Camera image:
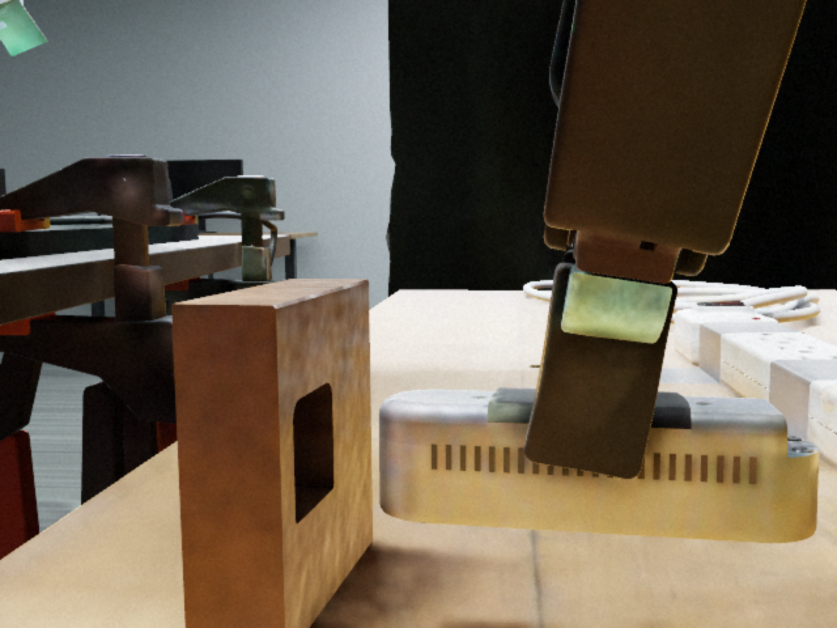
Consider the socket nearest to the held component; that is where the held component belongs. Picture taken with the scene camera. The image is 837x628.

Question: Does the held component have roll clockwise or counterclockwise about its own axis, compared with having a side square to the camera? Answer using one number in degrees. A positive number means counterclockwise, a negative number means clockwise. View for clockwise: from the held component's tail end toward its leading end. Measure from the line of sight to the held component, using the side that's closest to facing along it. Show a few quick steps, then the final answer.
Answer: Across its leading end, its midline runs from [380, 398] to [381, 504]
Square to the camera, that would run from [383, 397] to [378, 506]
So it's rolled about 14° counterclockwise
Answer: +14
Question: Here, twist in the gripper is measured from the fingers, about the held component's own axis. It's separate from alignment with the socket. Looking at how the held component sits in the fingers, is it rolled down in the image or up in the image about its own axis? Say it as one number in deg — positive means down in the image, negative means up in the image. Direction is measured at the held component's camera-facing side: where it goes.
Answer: -3
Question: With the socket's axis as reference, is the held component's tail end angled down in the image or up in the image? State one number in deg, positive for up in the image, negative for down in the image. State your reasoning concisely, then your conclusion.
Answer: Leading end at [380, 451]
50 mm back along its center line: [620, 461]
If it were straight, that would be at [620, 464]
The difference has a component of 2.7 px up in the image
At about 5.01 px/mm, that's 2.7 / 5.01 = 0.5 mm
Its tail end leans asin(0.5 / 50) = 1° that way, so its leading end points down in the image
Answer: +1
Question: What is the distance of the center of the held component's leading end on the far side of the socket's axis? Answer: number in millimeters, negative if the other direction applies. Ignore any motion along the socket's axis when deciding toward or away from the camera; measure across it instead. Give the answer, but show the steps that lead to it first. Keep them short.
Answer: Leading end at [380, 451], socket at [314, 448]
Gap along the axis ≈ 15.8 mm
Pushed straight in, it lands at [311, 447]
Its miss has a component of 3.9 px toward the camera
Scale that way ≈ 1.5 px/mm
Offset = 3.9 / 1.5 = 2.6 mm
Answer: -2.6
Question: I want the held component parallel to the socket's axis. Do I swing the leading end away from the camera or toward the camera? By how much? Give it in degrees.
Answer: Away, 1°
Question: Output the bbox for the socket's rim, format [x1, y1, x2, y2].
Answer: [292, 379, 334, 526]
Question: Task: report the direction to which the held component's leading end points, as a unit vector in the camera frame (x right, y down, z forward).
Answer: [-0.98, -0.01, 0.20]
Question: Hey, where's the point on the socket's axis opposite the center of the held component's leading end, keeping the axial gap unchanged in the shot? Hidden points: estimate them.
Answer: [383, 452]
